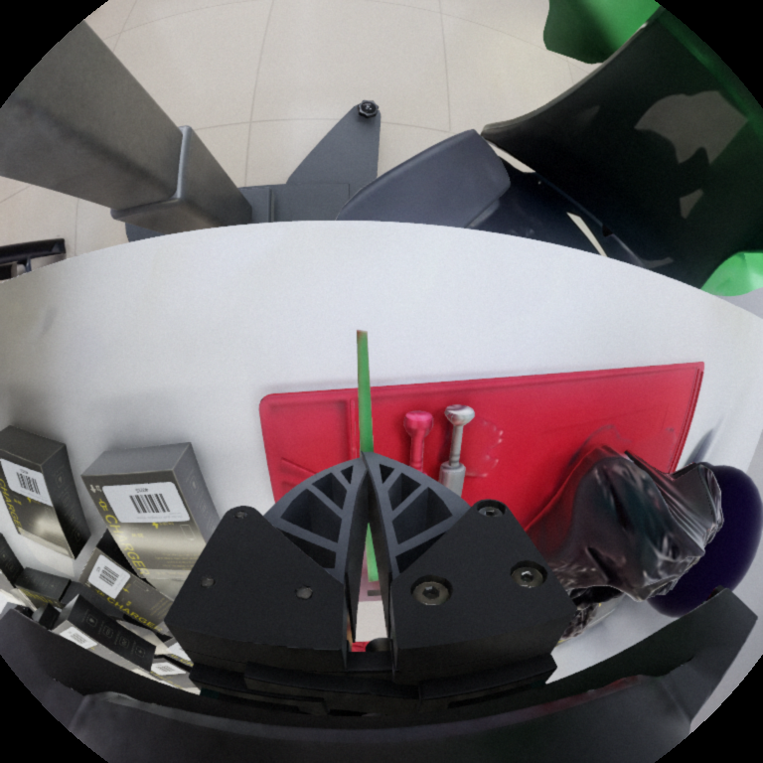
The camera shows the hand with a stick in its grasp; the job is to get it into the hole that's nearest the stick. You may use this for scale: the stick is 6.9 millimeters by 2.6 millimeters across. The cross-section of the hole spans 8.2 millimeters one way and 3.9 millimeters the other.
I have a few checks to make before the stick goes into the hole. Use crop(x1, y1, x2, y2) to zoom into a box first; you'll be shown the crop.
crop(310, 520, 410, 620)
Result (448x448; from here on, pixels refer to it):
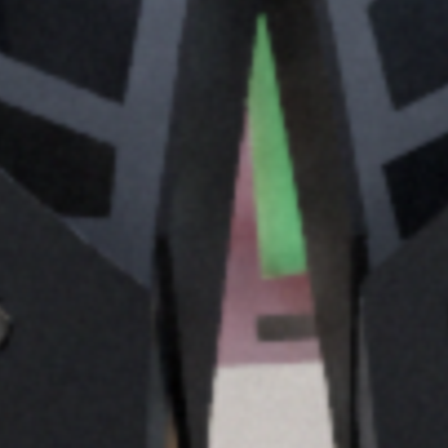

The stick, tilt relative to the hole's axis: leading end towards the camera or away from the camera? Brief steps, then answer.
If it were straight, the stick would be seen about 37° from end-on
It's seen about 35° from end-on
Its tail end leans 37 - 35 = 2° towards the camera, so its leading end points away from the camera
Answer: Away

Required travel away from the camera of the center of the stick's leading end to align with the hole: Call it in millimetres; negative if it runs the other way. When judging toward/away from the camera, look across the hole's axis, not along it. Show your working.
Leading end at [287, 272], hole at [291, 327]
Gap along the axis ≈ 2.6 mm
Pushed straight in, it lands at [288, 285]
Its miss has a component of 41.7 px away from the camera
Scale that way ≈ 6.68 px/mm
Offset = 41.7 / 6.68 = 6.2 mm
Answer: -6.2

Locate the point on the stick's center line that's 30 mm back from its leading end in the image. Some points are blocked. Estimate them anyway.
[276, 106]

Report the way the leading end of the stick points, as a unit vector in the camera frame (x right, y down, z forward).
[0.02, 0.94, 0.33]

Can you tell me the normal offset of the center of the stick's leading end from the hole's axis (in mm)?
6.2 mm
